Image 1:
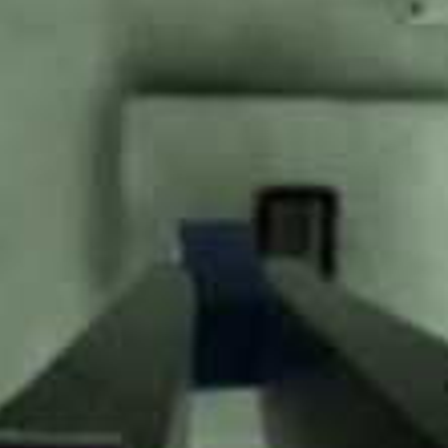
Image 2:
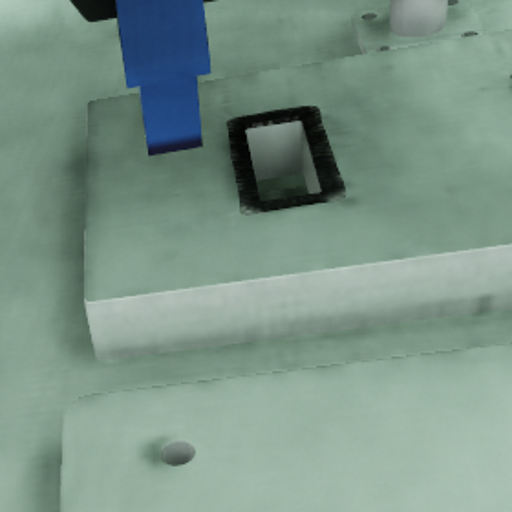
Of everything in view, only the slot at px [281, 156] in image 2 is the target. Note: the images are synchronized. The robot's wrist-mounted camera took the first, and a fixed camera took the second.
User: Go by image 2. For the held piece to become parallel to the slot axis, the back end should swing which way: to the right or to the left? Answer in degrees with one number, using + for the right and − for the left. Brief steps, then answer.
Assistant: Leading end at (167, 107)
10 mm back along its center line: (159, 32)
If it were straight, that would be at (157, 28)
The difference has a component of 1.9 px to the right
At about 8.78 px/mm, that's 1.9 / 8.78 = 0.2 mm
Its back end leans asin(0.2 / 10) = 1° that way, so its leading end points to the left
So: -1
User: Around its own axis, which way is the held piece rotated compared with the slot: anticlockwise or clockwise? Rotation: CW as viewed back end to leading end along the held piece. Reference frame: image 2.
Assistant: anticlockwise
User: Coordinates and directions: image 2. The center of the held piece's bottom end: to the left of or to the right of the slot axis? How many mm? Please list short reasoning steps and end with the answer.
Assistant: Leading end at (167, 107), slot at (281, 156)
Gap along the axis ≈ 9.3 mm
Pushed straight in, it lands at (175, 174)
Its miss has a component of 107.3 px to the left
Scale that way ≈ 8.09 px/mm
Offset = 107.3 / 8.09 = 13.3 mm
So: left, 13.3 mm
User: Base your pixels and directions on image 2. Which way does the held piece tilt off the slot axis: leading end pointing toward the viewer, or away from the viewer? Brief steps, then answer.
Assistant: If it were straight, the held piece would be seen about 63° from end-on
It's seen about 57° from end-on
Its back end leans 63 - 57 = 6° toward the viewer, so its leading end points away from the viewer
So: away
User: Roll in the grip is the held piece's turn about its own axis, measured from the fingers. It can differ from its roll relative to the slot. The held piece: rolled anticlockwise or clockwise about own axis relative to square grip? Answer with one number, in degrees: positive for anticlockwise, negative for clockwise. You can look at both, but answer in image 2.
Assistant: 1
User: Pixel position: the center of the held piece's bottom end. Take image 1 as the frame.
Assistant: (206, 281)
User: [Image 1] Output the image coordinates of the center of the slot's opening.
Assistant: (294, 270)
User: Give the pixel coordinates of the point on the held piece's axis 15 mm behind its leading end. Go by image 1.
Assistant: (217, 314)
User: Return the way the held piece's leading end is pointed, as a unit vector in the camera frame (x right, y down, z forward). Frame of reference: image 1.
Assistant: [0.03, -0.03, 1.00]
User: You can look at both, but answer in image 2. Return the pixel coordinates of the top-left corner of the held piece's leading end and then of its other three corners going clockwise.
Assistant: (134, 72), (184, 63), (202, 146), (148, 156)
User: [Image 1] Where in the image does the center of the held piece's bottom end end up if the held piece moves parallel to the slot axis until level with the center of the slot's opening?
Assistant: (201, 271)
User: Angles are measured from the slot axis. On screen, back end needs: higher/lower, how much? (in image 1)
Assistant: Higher, 6°
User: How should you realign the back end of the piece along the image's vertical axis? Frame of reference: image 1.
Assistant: Tilt it up
